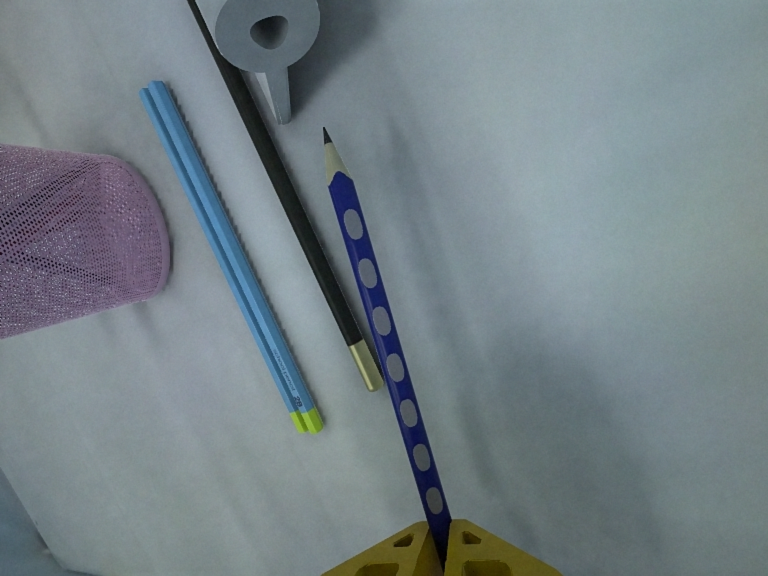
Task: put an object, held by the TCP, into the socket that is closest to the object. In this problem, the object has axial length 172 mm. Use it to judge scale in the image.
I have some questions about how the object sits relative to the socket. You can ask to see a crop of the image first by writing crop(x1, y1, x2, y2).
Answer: crop(140, 0, 400, 260)
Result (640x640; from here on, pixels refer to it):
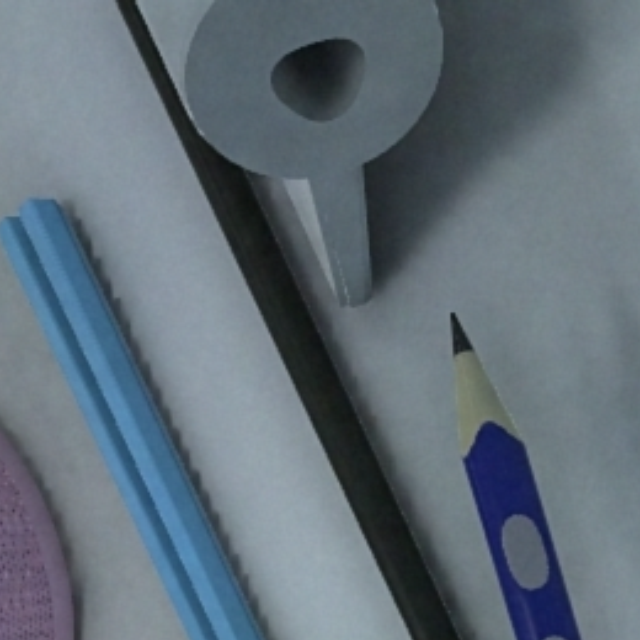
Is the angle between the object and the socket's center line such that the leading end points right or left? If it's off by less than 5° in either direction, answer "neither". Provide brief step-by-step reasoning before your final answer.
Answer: Leading end at (452, 313)
30 mm back along its center line: (529, 575)
If it were straight, that would be at (563, 562)
The difference has a component of 35.9 px left
At about 8.74 px/mm, that's 35.9 / 8.74 = 4.1 mm
Its rear end leans asin(4.1 / 30) = 8° that way, so its leading end points right
Answer: right
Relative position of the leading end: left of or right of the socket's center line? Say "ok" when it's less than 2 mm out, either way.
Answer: right
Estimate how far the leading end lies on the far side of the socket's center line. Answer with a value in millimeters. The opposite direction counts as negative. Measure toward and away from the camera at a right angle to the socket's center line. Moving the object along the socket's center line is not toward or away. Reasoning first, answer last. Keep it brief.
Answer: Leading end at (452, 313), socket at (321, 81)
Gap along the axis ≈ 21.4 mm
Pushed straight in, it lands at (369, 127)
Its miss has a component of 62.0 px away from the camera
Scale that way ≈ 7.6 px/mm
Offset = 62.0 / 7.6 = 8.2 mm
Answer: 8.2
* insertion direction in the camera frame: [-0.41, -0.91, -0.07]
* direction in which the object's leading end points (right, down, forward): [-0.28, -0.96, -0.08]
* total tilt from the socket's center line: 8°
